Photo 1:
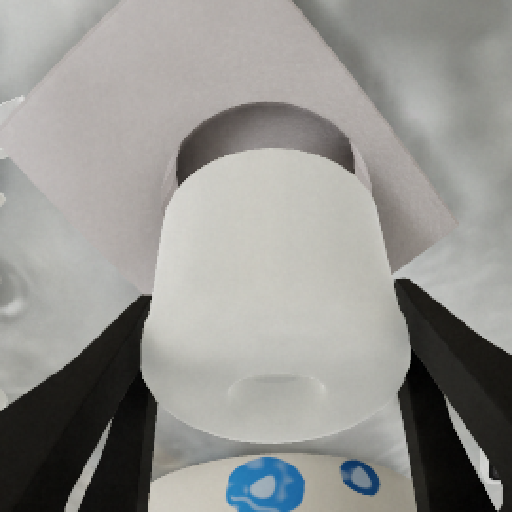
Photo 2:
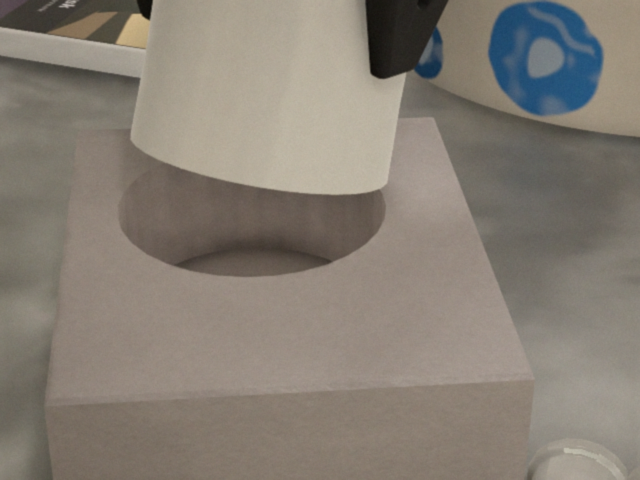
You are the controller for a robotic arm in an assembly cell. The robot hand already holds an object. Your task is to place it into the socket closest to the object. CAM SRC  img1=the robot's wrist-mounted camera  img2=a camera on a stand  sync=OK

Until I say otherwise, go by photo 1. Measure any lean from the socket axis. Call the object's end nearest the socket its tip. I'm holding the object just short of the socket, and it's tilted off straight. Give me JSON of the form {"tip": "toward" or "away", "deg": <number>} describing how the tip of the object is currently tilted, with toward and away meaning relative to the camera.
{"tip": "toward", "deg": 18}
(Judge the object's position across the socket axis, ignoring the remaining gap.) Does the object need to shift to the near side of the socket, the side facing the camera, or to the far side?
near
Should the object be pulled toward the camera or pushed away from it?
pulled
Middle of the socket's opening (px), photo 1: (266, 207)
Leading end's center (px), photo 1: (271, 237)
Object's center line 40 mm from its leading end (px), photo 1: (275, 367)
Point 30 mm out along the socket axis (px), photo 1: (268, 257)
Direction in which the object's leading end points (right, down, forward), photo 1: [-0.04, -0.63, 0.78]
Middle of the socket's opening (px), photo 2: (252, 205)
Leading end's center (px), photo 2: (259, 156)
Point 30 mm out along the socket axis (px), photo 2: (249, 81)
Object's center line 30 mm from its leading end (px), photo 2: (283, 22)
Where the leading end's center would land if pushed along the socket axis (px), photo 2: (260, 195)
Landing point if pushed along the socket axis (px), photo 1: (270, 222)
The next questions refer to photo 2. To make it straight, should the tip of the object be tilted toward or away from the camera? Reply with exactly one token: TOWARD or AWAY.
AWAY
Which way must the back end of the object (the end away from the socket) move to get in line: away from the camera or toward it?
Toward it
